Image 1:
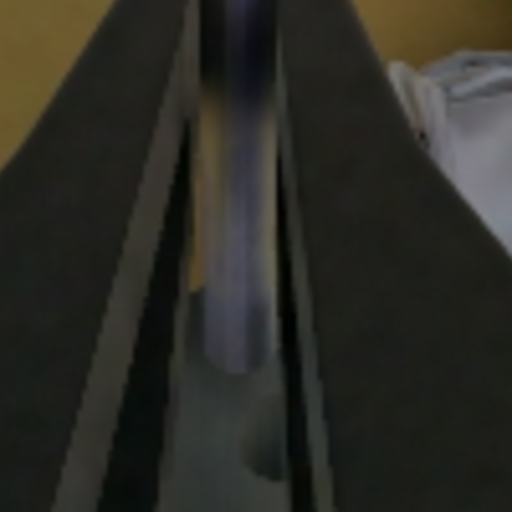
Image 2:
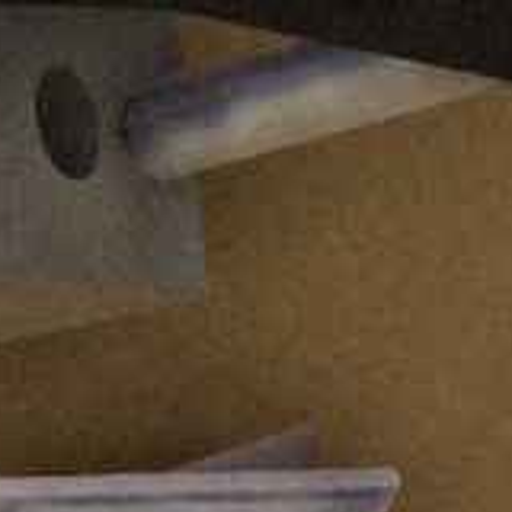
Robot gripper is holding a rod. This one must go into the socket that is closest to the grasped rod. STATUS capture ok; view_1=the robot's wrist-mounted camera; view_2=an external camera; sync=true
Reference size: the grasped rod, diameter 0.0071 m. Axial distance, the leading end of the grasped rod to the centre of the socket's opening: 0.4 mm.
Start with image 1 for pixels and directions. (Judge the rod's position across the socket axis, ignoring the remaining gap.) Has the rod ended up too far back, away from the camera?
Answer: Yes
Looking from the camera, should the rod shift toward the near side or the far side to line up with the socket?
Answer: Near side
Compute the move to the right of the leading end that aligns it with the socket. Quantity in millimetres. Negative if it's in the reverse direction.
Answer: +4.0
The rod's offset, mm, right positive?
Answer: -4.0 mm
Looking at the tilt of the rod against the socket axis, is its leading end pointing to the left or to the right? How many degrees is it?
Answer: 0.9° right
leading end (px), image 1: (241, 346)
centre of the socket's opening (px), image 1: (282, 435)
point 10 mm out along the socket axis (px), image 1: (285, 354)
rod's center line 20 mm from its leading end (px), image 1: (240, 183)
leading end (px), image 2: (142, 134)
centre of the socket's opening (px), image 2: (68, 122)
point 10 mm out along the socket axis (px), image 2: (193, 85)
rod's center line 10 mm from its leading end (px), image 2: (265, 98)
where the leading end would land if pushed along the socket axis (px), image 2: (137, 136)
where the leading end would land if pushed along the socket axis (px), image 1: (241, 350)
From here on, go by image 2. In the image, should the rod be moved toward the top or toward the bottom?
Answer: Top
